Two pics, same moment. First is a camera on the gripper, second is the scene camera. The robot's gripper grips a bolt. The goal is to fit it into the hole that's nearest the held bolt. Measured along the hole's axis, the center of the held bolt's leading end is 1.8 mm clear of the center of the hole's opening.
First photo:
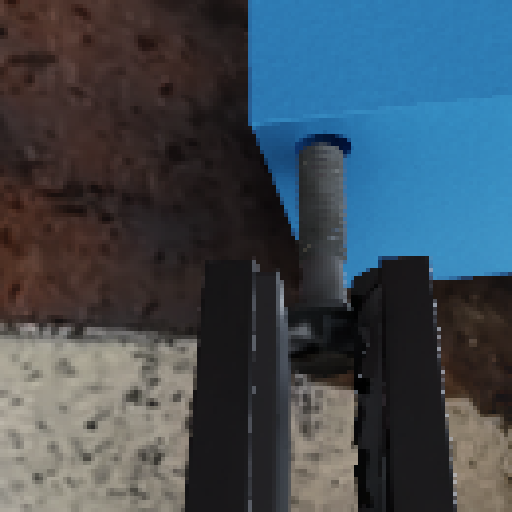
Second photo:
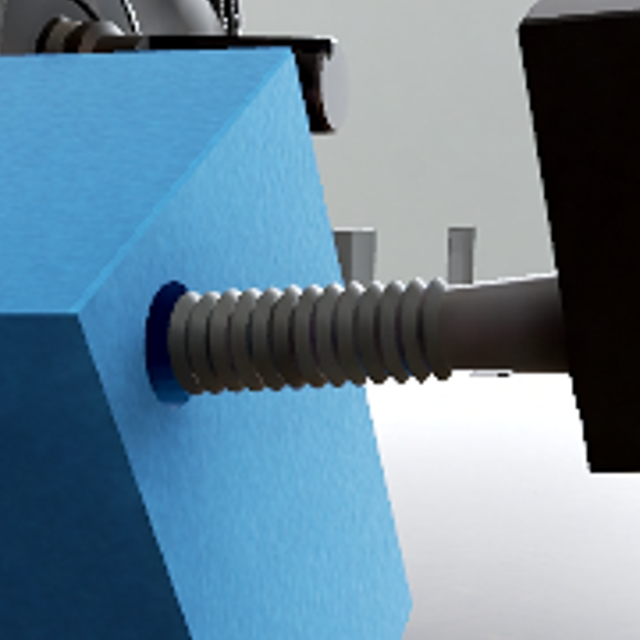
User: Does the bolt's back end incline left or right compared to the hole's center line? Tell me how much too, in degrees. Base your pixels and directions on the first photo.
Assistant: left, 1 degree
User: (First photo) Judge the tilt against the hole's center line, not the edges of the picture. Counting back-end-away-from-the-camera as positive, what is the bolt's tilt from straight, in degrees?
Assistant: -4 degrees
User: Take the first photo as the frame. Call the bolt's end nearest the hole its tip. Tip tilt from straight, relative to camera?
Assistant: 4° away from the camera.
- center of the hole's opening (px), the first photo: (323, 148)
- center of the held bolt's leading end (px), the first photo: (320, 156)
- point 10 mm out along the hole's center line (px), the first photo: (325, 200)
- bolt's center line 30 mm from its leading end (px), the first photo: (323, 321)
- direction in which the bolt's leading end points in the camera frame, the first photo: [-0.02, -0.88, 0.47]
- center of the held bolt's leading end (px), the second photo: (194, 343)
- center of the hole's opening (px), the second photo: (174, 345)
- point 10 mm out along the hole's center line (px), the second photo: (302, 344)
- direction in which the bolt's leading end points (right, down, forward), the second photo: [-0.99, 0.06, 0.14]
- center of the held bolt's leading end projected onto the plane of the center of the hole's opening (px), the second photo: (171, 344)
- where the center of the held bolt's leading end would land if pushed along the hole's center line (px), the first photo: (320, 147)
